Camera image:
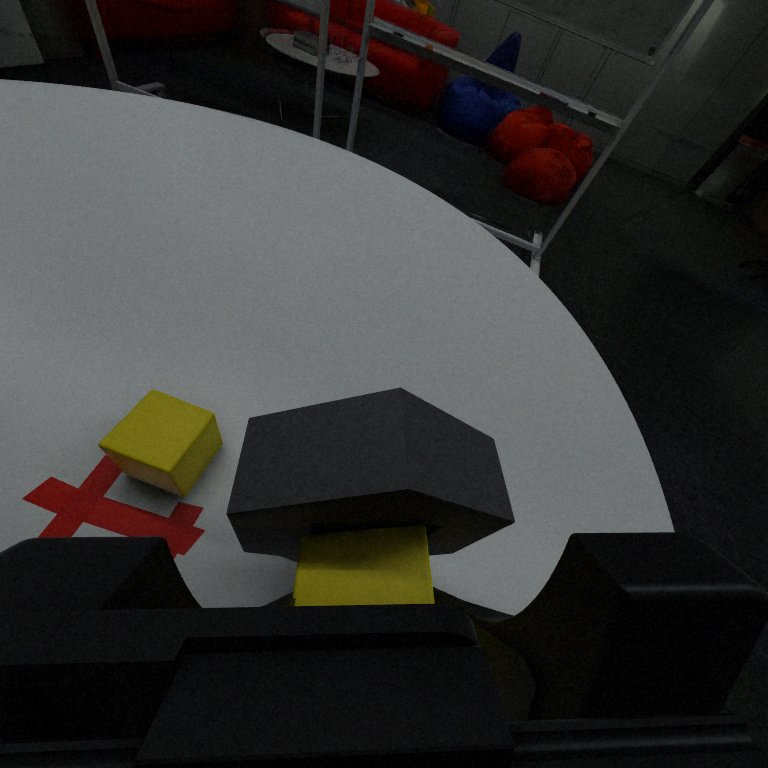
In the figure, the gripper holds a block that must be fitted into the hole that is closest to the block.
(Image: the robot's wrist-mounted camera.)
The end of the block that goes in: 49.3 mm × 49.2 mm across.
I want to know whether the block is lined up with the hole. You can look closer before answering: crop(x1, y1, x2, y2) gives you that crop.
crop(300, 440, 520, 660)
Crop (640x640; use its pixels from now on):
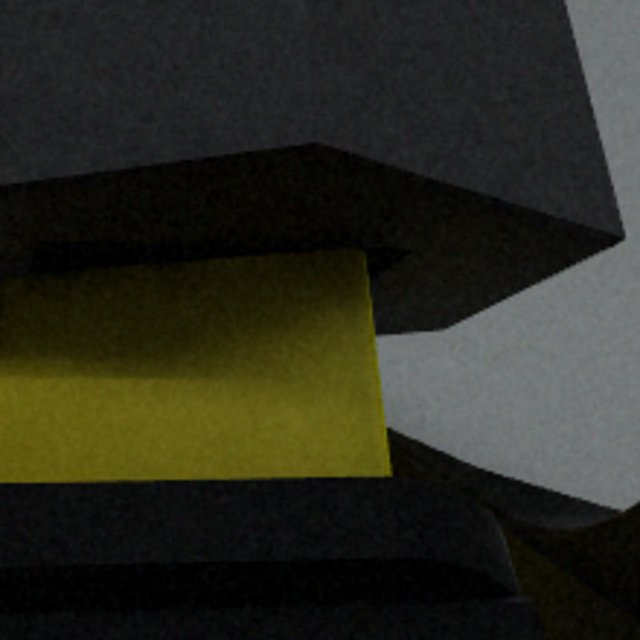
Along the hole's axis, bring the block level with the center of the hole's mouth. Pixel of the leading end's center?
(201, 289)
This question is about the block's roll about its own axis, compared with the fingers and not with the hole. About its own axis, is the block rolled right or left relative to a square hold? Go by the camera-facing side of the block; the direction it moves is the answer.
Left
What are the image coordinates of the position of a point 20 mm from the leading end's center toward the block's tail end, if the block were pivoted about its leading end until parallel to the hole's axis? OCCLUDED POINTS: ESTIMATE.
(203, 475)
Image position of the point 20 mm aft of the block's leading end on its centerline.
(203, 472)
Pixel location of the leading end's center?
(202, 318)
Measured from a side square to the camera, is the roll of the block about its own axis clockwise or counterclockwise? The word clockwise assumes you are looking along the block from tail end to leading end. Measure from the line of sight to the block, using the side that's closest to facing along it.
Counterclockwise
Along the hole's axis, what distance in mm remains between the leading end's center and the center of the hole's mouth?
4.1 mm
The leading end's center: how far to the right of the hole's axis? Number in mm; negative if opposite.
+0.8
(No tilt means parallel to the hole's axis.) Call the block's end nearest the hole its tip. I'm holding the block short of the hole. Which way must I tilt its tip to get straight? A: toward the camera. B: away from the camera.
A
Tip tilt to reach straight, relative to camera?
8.1° toward the camera.
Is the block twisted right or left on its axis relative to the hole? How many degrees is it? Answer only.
Left, 18.0°
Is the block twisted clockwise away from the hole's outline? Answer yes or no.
No
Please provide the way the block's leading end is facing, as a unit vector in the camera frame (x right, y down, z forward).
[-0.04, -0.71, 0.70]
